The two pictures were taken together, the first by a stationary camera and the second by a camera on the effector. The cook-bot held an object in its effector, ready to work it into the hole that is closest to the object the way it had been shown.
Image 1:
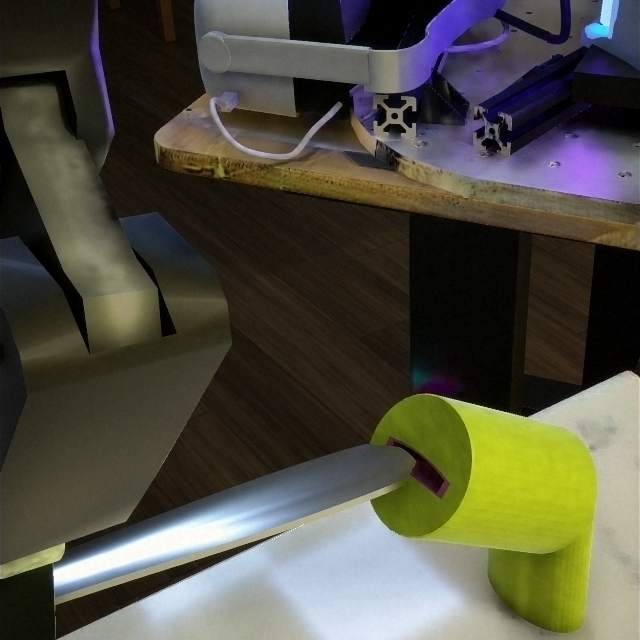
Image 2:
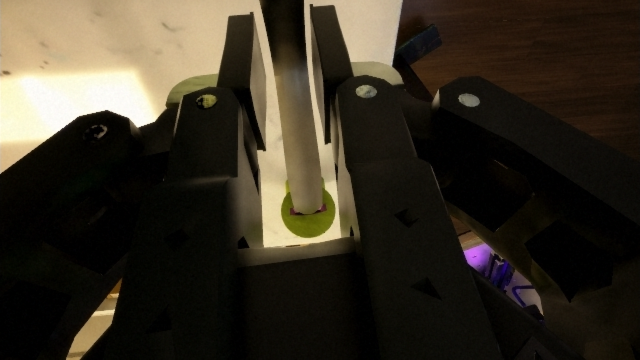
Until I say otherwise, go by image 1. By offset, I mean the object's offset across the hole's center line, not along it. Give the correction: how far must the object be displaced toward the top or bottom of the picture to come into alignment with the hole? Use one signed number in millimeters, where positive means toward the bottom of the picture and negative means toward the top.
+1.6 mm
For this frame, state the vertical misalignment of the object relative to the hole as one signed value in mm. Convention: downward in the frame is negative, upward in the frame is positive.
+1.6 mm
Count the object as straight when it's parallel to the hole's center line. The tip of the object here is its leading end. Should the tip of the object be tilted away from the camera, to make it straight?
Yes
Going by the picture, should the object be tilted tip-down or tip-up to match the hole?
tip-down
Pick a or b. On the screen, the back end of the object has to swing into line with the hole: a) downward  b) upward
b
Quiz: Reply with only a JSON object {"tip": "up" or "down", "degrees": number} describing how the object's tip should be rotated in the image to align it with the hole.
{"tip": "down", "degrees": 24.3}
